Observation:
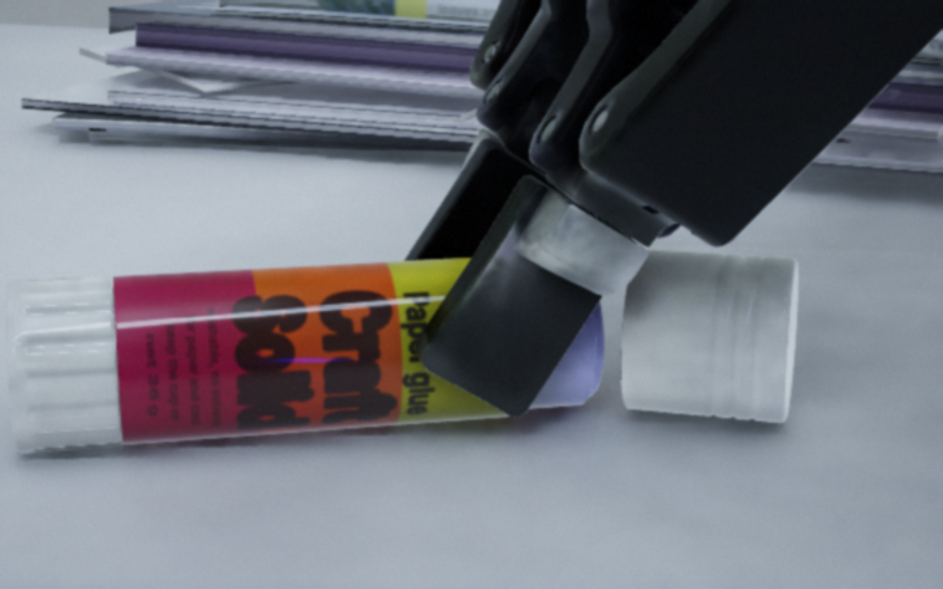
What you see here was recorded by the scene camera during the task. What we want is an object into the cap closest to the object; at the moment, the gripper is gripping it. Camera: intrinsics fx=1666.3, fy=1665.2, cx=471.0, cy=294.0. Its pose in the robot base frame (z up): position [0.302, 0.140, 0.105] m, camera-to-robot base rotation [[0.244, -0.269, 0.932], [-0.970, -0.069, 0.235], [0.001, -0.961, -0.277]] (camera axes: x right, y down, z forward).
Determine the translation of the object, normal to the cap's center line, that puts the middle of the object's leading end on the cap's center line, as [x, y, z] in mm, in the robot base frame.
[-1.6, 0.0, 1.6]
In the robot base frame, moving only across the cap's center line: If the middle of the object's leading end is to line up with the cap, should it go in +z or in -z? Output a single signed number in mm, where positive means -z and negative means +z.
-1.6
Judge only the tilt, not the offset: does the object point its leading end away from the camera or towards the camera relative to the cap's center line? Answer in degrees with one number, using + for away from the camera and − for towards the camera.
+25.2
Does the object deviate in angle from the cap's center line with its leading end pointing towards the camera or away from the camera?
Away
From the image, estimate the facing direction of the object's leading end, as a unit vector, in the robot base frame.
[0.44, -0.90, 0.00]
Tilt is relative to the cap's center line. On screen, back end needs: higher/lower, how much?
Higher, 7.5°
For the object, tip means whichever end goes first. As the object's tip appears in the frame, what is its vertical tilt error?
Tip tilted up
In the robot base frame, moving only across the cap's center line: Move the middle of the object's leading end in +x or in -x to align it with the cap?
-x
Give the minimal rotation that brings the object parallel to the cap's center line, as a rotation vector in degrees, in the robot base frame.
[0, 0, -26]
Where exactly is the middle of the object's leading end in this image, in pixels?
(586, 331)
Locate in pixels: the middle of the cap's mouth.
(633, 328)
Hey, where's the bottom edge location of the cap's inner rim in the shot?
(628, 403)
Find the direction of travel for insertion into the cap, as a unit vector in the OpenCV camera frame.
[0.97, 0.07, -0.23]
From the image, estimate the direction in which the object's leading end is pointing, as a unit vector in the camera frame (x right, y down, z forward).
[0.98, -0.06, 0.20]
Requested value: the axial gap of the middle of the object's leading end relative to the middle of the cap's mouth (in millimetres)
8.9
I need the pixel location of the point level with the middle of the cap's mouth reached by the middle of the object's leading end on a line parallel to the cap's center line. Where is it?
(634, 334)
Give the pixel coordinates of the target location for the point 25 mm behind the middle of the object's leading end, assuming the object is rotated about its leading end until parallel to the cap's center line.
(454, 321)
